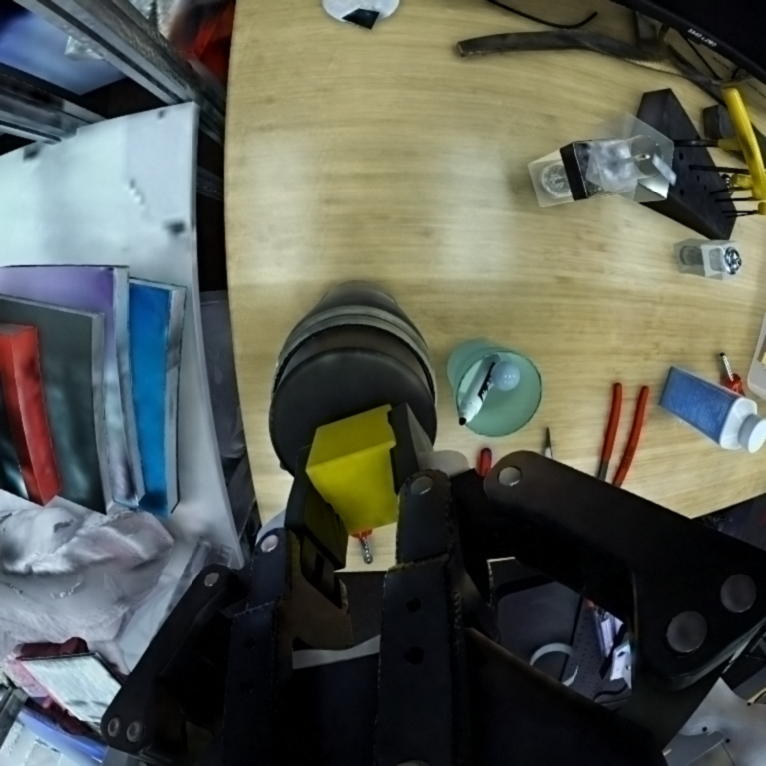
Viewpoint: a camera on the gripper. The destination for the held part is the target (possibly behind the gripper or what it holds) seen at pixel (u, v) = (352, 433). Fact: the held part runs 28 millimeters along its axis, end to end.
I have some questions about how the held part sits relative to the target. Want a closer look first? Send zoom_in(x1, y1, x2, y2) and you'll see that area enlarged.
zoom_in(220, 320, 520, 620)
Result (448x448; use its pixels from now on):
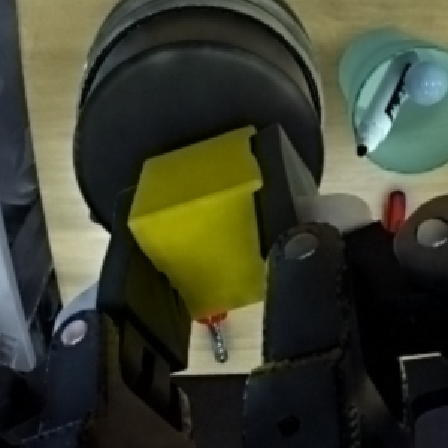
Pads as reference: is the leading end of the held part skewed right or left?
left
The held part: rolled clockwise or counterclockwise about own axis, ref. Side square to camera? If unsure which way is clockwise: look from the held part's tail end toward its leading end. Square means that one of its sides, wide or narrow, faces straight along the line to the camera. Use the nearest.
counterclockwise
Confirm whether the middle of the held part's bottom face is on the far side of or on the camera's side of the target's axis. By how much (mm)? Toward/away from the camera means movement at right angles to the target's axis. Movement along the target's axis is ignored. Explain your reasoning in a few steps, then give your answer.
Leading end at (219, 190), target at (197, 168)
Gap along the axis ≈ 9.9 mm
Pushed straight on, it lands at (218, 171)
Its miss has a component of 2.4 px away from the camera
Scale that way ≈ 3.62 px/mm
Offset = 2.4 / 3.62 = 0.7 mm
Answer: far side, 0.7 mm
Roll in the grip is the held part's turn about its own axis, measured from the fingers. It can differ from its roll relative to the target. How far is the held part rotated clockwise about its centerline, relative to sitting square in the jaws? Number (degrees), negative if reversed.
6
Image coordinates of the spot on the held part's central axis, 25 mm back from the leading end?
(220, 249)
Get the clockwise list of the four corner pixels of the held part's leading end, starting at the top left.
(143, 159), (252, 120), (291, 218), (189, 252)
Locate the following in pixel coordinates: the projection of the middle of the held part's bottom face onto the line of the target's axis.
(196, 187)
